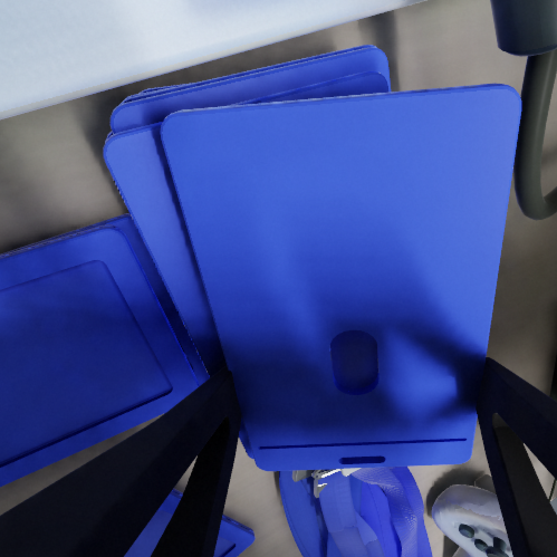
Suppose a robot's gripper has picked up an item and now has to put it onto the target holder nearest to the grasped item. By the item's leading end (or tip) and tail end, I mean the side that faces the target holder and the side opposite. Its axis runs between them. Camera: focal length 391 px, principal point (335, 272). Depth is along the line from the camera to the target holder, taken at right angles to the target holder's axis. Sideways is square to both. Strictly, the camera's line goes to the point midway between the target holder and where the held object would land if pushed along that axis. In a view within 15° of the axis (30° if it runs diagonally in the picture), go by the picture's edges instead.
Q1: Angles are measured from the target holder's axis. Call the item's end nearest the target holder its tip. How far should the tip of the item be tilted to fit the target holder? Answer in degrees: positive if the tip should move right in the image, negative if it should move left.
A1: -23°
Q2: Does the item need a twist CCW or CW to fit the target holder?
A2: It needs a 6° twist CCW.
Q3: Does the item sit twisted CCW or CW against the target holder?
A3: It sits twisted 6° CW.
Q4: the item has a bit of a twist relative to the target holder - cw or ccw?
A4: cw
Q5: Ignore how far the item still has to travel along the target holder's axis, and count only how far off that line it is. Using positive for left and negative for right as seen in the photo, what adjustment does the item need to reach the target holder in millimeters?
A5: +4 mm
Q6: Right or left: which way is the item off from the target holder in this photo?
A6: It's off to the right.
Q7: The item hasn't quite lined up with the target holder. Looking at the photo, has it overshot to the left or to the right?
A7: It has overshot to the right.
